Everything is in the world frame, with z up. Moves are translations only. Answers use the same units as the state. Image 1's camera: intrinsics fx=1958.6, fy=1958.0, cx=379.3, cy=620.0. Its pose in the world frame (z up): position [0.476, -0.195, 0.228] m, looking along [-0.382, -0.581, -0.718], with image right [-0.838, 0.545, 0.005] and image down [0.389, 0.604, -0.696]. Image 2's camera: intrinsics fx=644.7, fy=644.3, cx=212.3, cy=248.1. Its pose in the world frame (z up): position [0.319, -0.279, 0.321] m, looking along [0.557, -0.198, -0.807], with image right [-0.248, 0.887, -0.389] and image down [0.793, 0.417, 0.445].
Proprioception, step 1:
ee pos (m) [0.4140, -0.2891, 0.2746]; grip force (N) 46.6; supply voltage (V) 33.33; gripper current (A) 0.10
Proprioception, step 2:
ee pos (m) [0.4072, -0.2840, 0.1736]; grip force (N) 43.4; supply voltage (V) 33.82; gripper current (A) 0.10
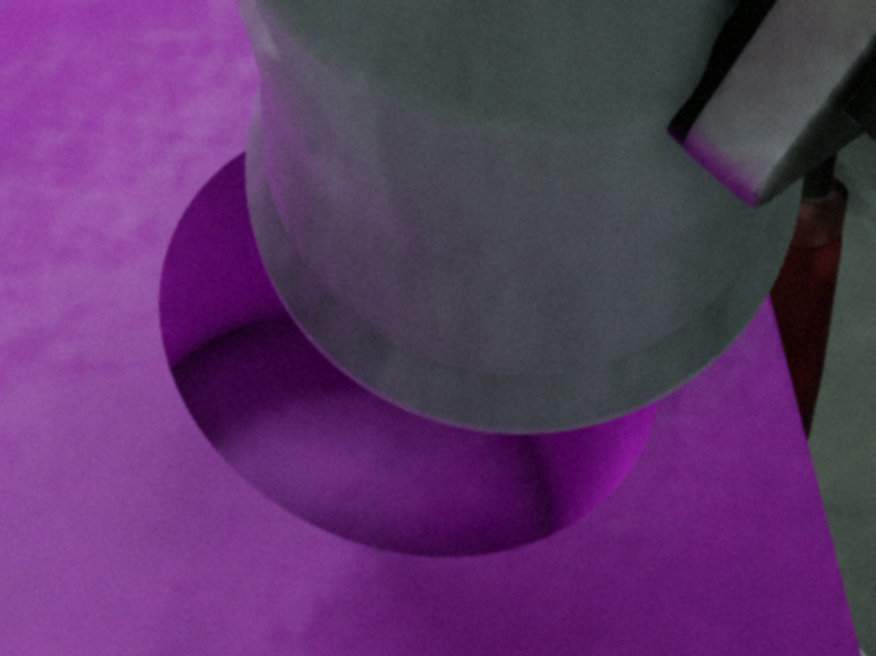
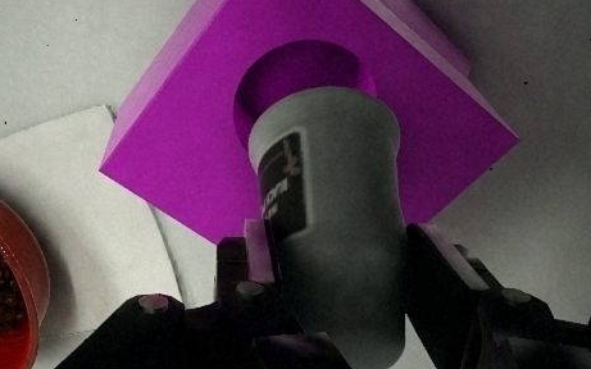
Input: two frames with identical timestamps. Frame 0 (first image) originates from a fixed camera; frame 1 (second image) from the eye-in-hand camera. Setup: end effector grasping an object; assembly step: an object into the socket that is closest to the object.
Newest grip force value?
43.4 N

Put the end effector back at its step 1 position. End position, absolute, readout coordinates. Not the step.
[0.4140, -0.2891, 0.2746]
